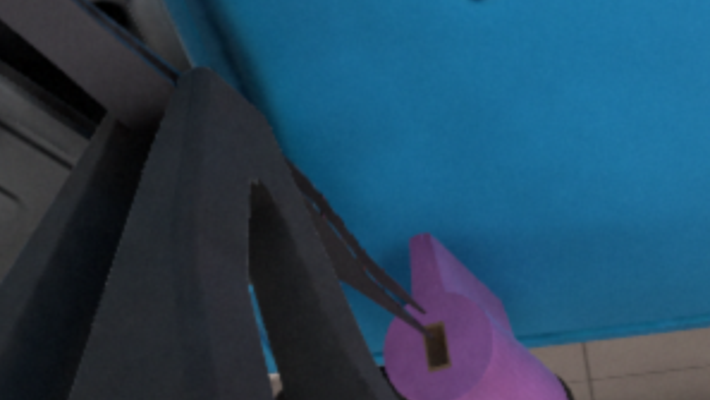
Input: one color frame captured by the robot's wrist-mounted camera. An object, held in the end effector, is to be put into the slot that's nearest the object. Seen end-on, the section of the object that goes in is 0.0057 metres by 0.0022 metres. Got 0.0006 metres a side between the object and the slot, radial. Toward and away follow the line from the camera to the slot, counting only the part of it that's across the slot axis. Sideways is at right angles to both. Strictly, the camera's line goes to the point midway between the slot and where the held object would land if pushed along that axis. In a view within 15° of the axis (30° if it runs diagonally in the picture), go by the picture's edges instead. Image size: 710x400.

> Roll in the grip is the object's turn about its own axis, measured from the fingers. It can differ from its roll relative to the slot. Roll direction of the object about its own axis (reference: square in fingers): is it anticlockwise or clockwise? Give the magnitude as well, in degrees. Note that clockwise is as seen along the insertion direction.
Anticlockwise, 7°
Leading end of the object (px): [428, 325]
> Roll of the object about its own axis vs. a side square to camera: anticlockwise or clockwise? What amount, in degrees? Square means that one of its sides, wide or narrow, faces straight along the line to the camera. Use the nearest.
Clockwise, 32°
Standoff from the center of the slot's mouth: 2.5 mm
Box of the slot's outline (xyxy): [423, 324, 449, 368]
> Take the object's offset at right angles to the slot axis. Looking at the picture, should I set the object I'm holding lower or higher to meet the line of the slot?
lower
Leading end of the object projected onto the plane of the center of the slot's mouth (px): [435, 331]
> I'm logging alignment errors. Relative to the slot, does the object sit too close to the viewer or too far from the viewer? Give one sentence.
It sits too far from the viewer.
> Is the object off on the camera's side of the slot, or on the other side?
the other side
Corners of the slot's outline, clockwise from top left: [423, 329], [442, 324], [449, 363], [429, 368]
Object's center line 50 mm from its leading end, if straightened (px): [265, 191]
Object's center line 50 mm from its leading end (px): [268, 197]
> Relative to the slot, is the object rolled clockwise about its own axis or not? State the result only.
No
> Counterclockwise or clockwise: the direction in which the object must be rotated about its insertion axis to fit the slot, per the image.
clockwise
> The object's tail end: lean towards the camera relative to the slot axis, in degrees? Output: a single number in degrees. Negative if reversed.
+1
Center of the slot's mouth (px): [436, 346]
